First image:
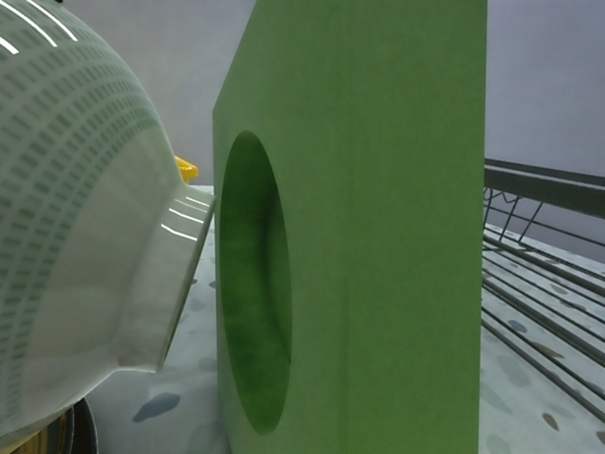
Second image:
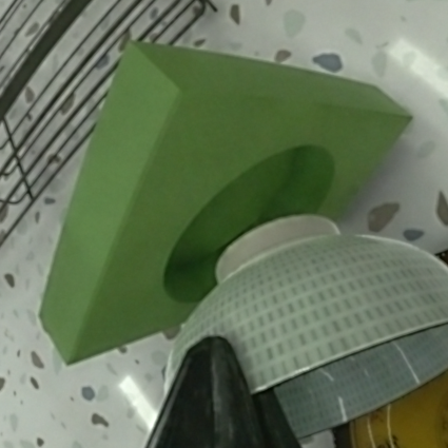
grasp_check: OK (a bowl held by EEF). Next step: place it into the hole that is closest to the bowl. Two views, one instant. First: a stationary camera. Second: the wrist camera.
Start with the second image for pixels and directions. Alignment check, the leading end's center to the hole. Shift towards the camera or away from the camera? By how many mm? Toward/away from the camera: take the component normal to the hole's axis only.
Away, 0.3 mm

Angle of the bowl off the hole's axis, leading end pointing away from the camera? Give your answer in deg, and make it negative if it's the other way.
10.4

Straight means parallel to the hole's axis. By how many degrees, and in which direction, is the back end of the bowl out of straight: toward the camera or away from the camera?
10.4°, toward the camera

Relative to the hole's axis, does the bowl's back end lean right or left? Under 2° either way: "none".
Left

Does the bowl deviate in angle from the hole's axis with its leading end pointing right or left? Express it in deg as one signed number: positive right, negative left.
17.2
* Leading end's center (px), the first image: (191, 278)
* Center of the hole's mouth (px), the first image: (240, 273)
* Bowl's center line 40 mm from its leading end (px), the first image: (21, 237)
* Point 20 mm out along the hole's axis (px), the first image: (166, 280)
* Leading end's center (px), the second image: (278, 254)
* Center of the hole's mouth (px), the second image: (254, 230)
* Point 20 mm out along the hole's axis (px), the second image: (288, 268)
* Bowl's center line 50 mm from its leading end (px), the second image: (328, 379)
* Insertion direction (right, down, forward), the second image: [-0.62, -0.71, 0.35]
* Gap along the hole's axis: 13.6 mm
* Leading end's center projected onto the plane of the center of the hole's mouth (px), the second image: (255, 229)
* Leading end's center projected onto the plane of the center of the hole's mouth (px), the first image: (240, 273)

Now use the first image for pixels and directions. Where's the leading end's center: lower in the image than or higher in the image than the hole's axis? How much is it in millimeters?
Lower, 0.1 mm
